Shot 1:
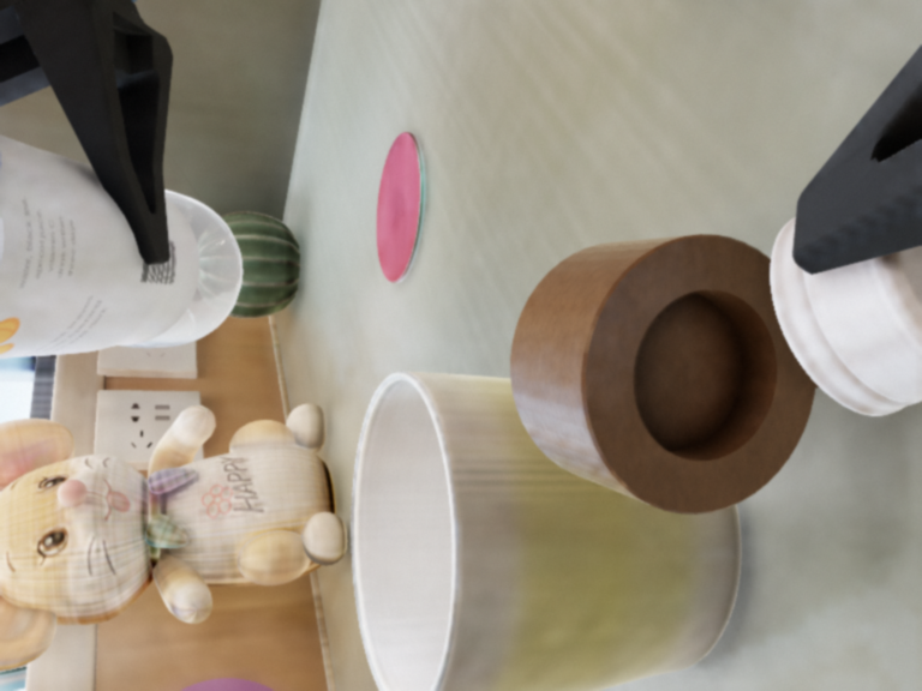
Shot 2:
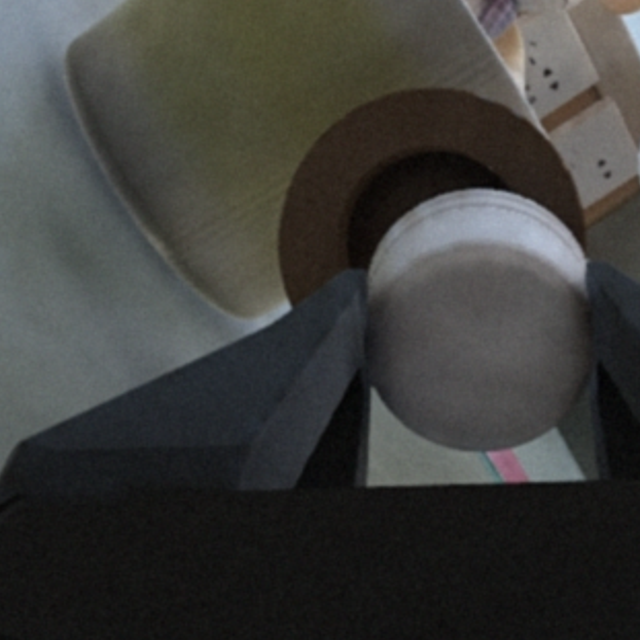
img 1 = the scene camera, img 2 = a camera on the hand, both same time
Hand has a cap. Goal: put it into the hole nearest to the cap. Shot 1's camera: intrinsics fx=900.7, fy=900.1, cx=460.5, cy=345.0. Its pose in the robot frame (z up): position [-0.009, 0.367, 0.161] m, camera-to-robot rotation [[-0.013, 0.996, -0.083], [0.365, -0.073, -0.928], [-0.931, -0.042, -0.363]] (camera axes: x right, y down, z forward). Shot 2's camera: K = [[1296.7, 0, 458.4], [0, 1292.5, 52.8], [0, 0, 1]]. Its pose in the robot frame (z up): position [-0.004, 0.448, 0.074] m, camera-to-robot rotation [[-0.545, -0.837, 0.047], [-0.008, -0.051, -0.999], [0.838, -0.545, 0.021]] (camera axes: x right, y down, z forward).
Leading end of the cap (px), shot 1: (845,312)
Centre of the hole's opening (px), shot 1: (707,375)
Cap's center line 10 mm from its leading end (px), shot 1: (906,287)
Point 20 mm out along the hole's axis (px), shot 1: (781,386)
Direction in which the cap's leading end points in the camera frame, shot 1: [-0.49, 0.31, 0.81]
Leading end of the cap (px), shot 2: (478,294)
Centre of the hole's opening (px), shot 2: (430,240)
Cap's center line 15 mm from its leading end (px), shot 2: (480,343)
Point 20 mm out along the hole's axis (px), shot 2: (417,237)
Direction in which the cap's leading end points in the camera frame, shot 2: [0.00, -0.24, 0.97]
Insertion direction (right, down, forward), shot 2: [0.08, 0.16, 0.98]
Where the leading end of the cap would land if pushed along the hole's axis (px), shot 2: (493,289)
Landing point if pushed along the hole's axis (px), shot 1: (692,307)
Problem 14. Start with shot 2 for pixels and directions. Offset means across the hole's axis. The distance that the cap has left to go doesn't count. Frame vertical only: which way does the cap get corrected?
Toward the top
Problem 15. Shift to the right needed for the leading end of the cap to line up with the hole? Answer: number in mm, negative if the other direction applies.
-10.6
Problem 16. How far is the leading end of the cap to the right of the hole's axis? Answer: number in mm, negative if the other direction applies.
10.6
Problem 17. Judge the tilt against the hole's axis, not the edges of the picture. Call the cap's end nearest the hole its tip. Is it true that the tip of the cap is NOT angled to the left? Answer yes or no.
no
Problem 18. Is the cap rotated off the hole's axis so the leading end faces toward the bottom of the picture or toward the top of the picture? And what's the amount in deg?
Up, 24°
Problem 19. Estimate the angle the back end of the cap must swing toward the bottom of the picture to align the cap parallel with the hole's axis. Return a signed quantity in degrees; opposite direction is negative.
-24
